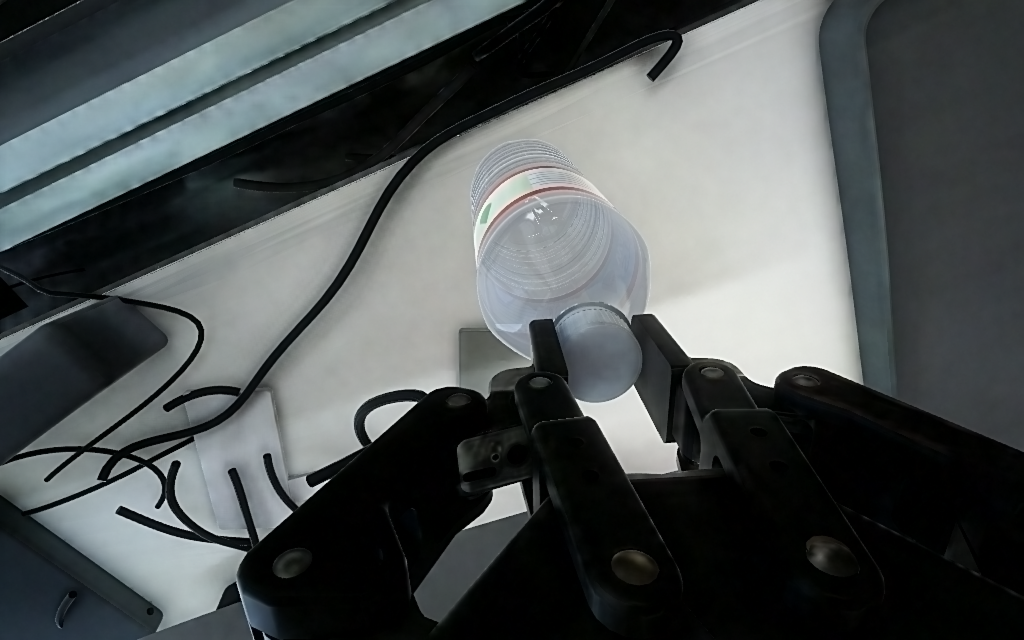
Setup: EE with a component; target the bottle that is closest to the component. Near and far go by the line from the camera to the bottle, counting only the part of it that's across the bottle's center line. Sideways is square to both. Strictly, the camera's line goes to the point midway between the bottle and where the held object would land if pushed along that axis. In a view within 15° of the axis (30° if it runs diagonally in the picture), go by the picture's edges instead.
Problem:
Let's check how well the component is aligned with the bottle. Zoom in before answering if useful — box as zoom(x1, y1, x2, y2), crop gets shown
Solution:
zoom(500, 240, 670, 410)
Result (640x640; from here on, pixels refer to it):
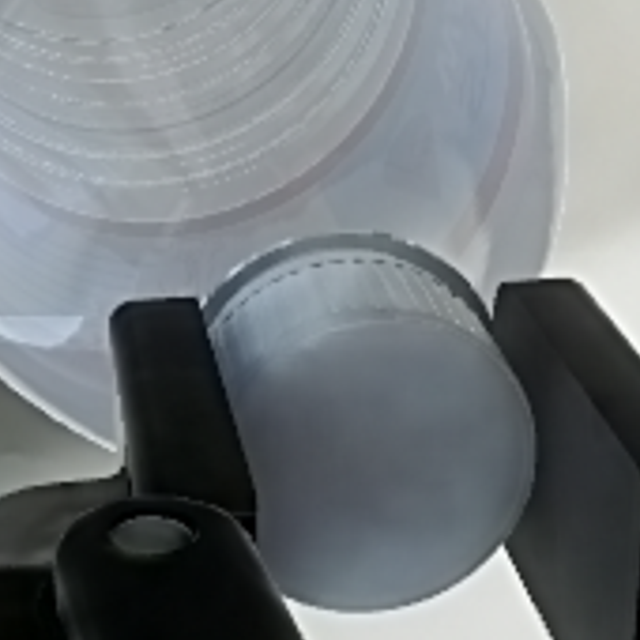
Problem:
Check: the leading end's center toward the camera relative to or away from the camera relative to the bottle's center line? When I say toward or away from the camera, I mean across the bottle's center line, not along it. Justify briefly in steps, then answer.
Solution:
Leading end at [335, 384], bottle at [309, 321]
Gap along the axis ≈ 8.5 mm
Pushed straight on, it lands at [314, 337]
Its miss has a component of 16.7 px away from the camera
Scale that way ≈ 10.1 px/mm
Offset = 16.7 / 10.1 = 1.7 mm
Answer: Away
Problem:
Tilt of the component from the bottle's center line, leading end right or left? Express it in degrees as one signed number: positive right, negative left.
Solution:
0
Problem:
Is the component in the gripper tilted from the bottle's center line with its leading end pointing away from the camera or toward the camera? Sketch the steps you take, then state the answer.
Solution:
If it were straight, the component would be seen about 31° from end-on
It's seen about 26° from end-on
Its back end leans 31 - 26 = 5° toward the camera, so its leading end points away from the camera
Answer: Away
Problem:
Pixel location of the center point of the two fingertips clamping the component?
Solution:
[340, 396]
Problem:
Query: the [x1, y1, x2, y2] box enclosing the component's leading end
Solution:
[169, 227, 500, 532]
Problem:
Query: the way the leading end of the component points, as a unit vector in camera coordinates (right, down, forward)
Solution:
[-0.04, -0.36, 0.93]
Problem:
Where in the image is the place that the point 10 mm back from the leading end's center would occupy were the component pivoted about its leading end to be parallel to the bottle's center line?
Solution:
[362, 445]
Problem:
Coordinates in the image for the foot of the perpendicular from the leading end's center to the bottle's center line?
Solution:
[330, 367]
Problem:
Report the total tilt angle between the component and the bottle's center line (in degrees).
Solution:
6°
